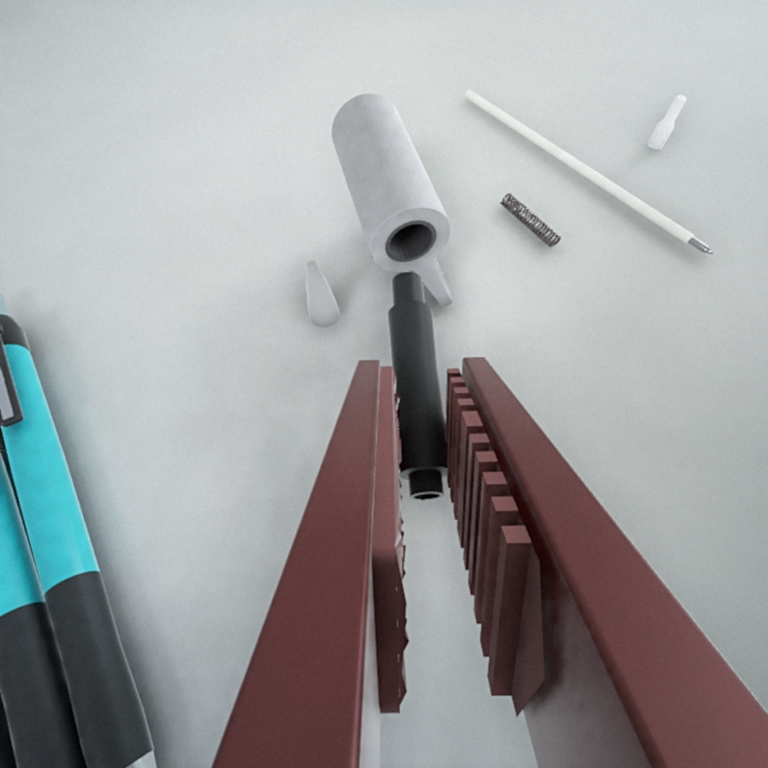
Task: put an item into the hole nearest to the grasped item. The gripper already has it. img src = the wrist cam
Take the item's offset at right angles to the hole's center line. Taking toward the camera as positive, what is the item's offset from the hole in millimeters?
-2.1 mm

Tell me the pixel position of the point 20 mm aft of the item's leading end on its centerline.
(413, 358)

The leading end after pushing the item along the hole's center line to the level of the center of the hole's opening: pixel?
(396, 255)

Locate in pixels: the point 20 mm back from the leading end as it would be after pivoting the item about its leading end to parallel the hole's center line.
(434, 355)

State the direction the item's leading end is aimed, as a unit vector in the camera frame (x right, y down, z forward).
[-0.05, -0.89, 0.46]

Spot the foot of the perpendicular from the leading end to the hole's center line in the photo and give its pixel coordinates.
(421, 269)

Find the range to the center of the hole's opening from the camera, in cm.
10.4 cm

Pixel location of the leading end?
(406, 282)

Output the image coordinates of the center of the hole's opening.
(410, 242)

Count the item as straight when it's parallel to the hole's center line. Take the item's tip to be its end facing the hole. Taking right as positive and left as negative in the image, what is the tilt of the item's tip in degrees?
12°

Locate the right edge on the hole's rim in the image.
(432, 232)
